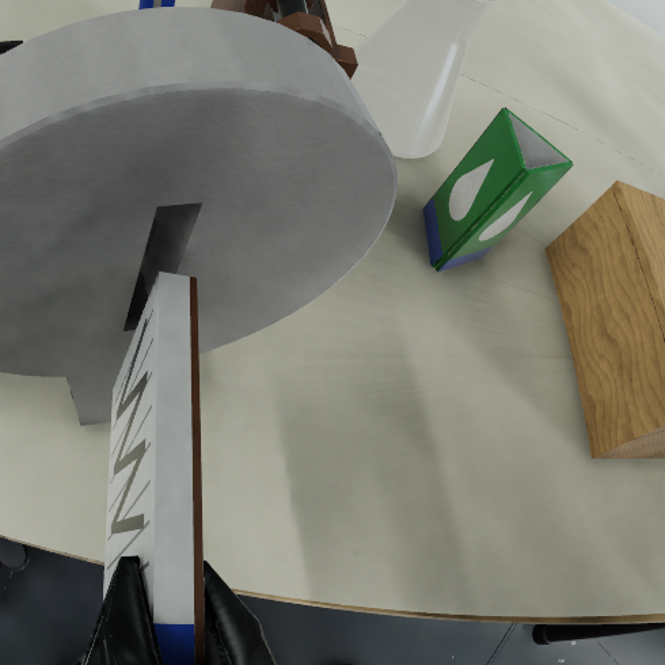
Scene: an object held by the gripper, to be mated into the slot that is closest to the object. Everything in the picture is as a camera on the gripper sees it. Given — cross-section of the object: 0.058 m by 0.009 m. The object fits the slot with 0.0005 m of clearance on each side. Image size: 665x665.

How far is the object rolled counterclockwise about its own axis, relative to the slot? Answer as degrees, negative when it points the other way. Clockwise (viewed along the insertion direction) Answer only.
-5
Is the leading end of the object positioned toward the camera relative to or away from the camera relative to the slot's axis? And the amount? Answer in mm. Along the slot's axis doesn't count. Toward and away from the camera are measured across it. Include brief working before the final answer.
Leading end at [149, 340], slot at [156, 277]
Gap along the axis ≈ 9.2 mm
Pushed straight in, it lands at [141, 309]
Its miss has a component of 27.8 px away from the camera
Scale that way ≈ 1.74 px/mm
Offset = 27.8 / 1.74 = 16.0 mm
=> away, 16.0 mm
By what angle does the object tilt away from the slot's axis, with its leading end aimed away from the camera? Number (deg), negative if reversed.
11
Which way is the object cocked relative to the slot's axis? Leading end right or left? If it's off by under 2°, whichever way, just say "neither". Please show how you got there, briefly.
Leading end at [149, 340]
50 mm back along its center line: [144, 528]
If it were straight, that would be at [198, 528]
The difference has a component of 49.4 px left
At about 4.33 px/mm, that's 49.4 / 4.33 = 11.4 mm
Its tail end leans asin(11.4 / 50) = 13° that way, so its leading end points right
=> right
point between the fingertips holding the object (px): [162, 563]
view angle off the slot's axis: 62°
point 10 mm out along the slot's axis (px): [166, 313]
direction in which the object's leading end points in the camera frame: [0.00, -0.79, 0.61]
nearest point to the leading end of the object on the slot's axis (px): [165, 310]
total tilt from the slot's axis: 17°
